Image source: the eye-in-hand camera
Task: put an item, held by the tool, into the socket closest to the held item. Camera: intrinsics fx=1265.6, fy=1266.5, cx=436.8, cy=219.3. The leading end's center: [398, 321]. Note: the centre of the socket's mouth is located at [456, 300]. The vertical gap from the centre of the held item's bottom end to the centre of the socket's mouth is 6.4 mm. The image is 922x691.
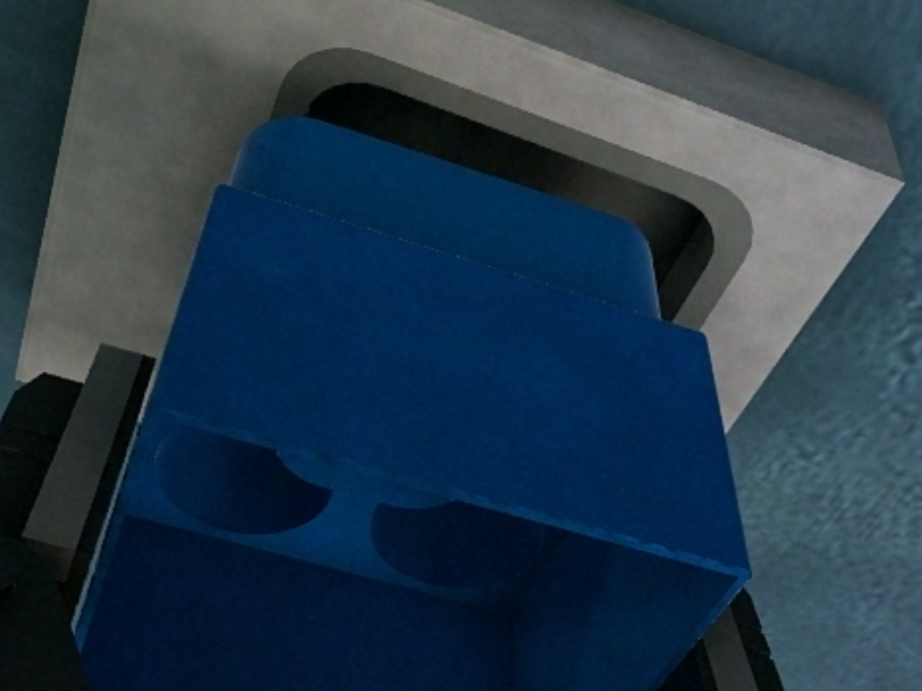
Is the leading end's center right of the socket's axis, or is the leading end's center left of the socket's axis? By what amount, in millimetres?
left, 7.8 mm
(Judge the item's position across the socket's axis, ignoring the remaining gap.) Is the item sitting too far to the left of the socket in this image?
Yes
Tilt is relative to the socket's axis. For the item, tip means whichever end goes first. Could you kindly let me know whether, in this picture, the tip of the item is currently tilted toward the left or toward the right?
The tip is tilted toward the left.
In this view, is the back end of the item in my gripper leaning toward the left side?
No
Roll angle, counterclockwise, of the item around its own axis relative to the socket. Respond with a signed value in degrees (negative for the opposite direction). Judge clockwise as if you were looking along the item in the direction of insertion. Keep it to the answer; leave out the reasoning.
-0.9
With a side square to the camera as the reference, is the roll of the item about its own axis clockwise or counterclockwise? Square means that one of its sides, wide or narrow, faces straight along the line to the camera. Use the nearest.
clockwise
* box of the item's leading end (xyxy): [158, 97, 672, 498]
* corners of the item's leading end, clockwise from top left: [256, 97], [672, 232], [510, 498], [158, 400]
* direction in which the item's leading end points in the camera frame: [0.04, -0.60, 0.80]
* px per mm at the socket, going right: 6.7
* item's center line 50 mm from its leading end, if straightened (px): [331, 602]
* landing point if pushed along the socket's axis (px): [405, 294]
